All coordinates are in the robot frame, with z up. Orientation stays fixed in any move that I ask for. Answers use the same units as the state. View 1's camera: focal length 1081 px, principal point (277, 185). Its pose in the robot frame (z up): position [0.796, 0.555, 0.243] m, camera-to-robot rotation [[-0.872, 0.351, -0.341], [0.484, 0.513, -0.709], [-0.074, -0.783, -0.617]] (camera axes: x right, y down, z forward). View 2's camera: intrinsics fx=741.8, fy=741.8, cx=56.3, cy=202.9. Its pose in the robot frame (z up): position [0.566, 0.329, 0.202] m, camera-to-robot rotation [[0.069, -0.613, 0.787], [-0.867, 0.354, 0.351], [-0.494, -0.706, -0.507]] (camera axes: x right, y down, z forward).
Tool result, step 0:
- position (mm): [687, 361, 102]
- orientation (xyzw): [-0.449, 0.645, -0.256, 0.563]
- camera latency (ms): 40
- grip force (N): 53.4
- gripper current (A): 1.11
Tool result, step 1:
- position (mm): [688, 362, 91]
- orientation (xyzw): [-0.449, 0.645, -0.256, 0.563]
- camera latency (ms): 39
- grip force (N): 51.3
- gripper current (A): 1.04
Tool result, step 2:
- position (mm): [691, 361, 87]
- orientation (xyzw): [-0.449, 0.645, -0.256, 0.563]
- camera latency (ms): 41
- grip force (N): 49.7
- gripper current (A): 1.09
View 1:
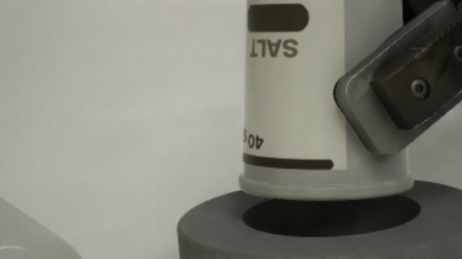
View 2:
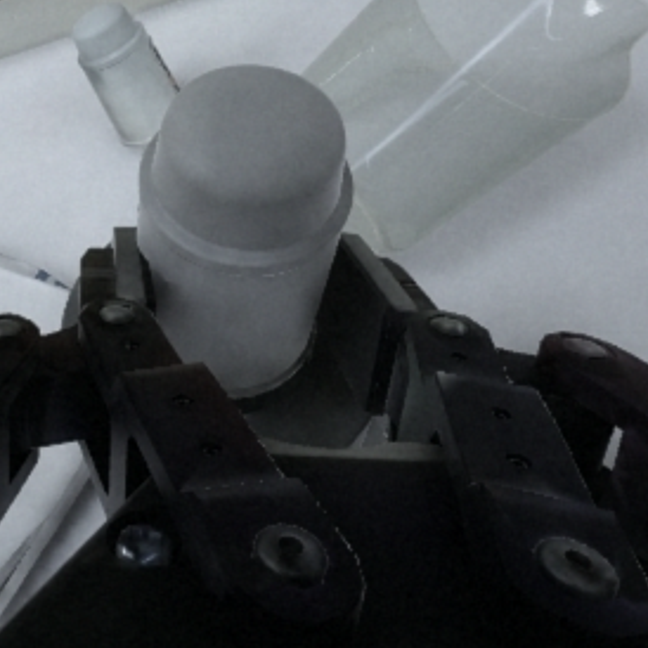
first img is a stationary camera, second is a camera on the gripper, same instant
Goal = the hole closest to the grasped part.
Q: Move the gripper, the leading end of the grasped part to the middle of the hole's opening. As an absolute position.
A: [691, 364, 81]
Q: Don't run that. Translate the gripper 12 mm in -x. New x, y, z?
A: [679, 361, 87]
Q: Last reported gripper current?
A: 1.09 A
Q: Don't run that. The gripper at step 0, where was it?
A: [687, 361, 102]
